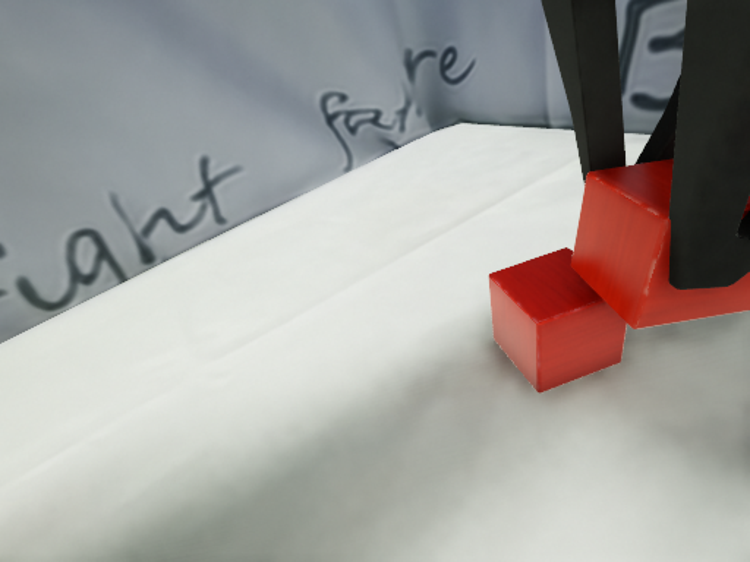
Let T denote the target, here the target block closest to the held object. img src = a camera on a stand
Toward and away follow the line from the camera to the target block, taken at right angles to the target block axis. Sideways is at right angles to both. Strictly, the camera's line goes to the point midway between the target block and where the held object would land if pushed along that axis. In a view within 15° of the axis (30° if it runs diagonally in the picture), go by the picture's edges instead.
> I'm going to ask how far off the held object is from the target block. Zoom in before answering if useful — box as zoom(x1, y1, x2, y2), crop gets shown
zoom(380, 130, 750, 500)
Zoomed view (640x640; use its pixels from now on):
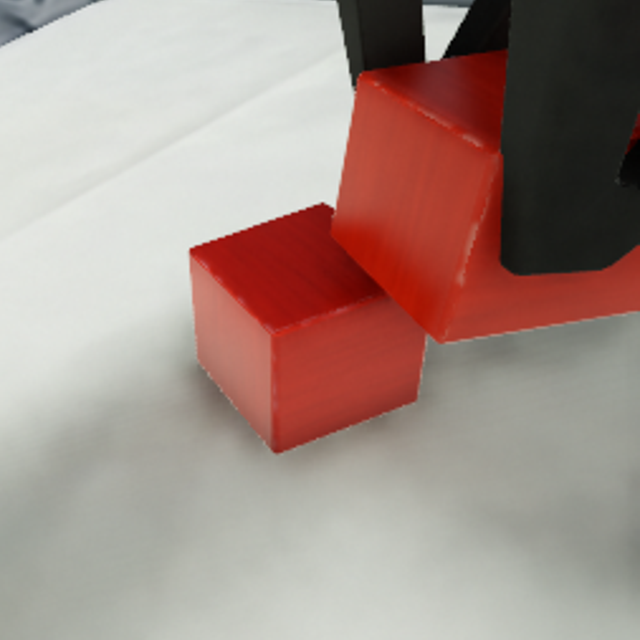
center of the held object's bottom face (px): (470, 271)
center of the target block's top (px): (302, 258)
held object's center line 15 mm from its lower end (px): (495, 190)
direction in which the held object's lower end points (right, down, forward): [0.12, 0.83, 0.55]
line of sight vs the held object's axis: 58°
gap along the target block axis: 3.3 mm
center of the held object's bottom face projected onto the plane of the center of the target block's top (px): (467, 287)
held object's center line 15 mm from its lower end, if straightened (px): (484, 191)

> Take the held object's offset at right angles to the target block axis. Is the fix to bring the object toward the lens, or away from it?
Away from the lens, 4.4 mm.

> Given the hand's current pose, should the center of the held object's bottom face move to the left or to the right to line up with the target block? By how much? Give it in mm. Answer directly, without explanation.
left, 25.8 mm

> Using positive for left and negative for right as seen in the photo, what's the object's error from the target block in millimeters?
-25.8 mm

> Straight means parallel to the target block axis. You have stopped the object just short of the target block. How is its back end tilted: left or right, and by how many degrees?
Right, 5°

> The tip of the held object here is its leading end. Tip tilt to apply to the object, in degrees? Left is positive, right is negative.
-5°

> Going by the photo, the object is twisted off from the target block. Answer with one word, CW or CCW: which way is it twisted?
CW

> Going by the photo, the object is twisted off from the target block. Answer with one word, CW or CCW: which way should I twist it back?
CCW
